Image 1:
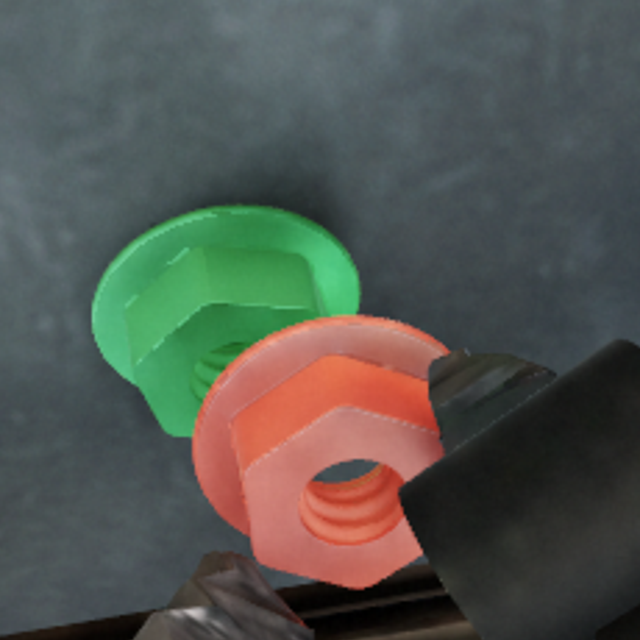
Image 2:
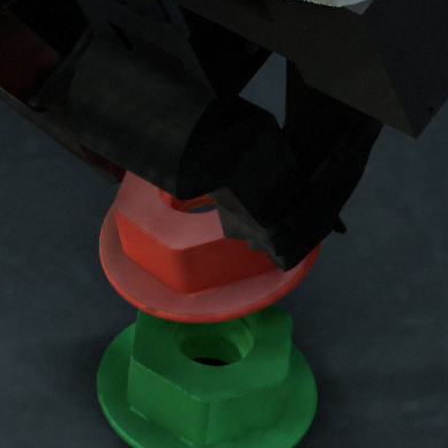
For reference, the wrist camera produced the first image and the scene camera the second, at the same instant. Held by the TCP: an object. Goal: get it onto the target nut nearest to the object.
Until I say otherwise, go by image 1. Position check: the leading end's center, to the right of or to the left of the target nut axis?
Right
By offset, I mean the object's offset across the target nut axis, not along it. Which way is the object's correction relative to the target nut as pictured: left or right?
Left
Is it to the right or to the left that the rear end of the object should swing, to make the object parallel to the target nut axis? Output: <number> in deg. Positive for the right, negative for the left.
0.3
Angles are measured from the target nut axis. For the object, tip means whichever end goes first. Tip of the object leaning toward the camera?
No
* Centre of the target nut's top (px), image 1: (239, 378)
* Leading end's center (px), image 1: (337, 435)
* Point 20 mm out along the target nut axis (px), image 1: (264, 507)
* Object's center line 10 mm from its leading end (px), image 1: (349, 488)
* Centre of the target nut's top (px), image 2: (213, 335)
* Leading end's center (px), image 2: (211, 239)
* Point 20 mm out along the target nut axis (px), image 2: (225, 241)
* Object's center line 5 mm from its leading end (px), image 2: (206, 217)
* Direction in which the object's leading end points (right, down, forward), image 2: [0.19, 0.70, 0.69]
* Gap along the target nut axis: 1.1 cm
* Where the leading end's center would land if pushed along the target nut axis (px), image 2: (205, 288)
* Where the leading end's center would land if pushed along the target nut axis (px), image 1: (321, 370)
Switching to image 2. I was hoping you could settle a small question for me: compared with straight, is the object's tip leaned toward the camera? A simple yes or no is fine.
No
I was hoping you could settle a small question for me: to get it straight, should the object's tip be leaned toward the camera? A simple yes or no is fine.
Yes
